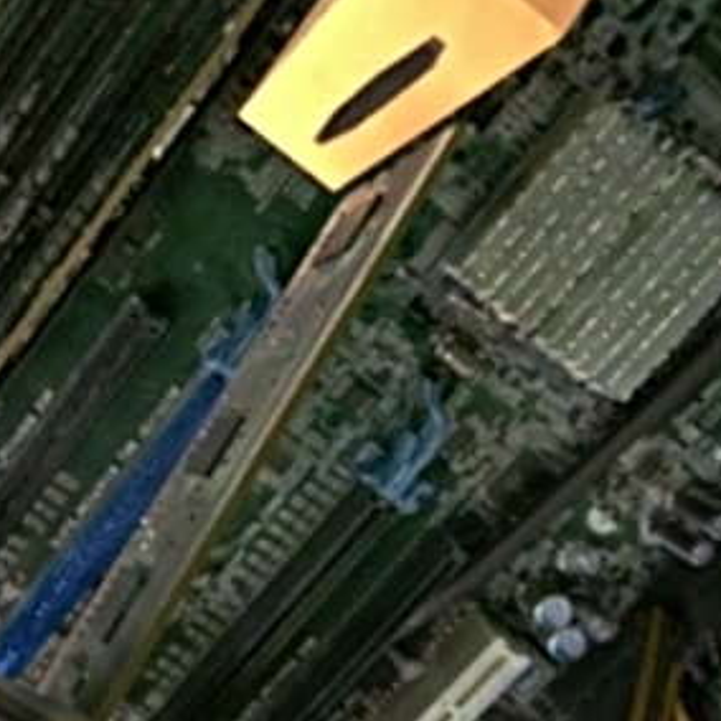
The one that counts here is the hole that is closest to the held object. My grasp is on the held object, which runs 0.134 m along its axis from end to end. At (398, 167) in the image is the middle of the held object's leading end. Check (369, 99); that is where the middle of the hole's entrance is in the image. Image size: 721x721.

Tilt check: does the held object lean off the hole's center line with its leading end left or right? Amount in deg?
1.6 degrees left

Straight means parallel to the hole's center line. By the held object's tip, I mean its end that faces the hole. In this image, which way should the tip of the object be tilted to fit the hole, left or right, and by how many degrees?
Right, 1.6 degrees

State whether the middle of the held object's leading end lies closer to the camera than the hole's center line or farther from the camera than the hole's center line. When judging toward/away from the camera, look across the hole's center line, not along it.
Farther

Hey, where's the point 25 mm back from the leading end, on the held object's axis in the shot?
(308, 312)

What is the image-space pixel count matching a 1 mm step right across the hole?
7.2

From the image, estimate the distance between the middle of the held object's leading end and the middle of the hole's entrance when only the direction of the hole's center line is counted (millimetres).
4.8

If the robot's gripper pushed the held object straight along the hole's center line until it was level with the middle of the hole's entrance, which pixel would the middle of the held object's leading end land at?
(416, 140)

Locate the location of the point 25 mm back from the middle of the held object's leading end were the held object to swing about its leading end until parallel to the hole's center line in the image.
(304, 309)

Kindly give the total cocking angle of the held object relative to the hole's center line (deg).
1.7
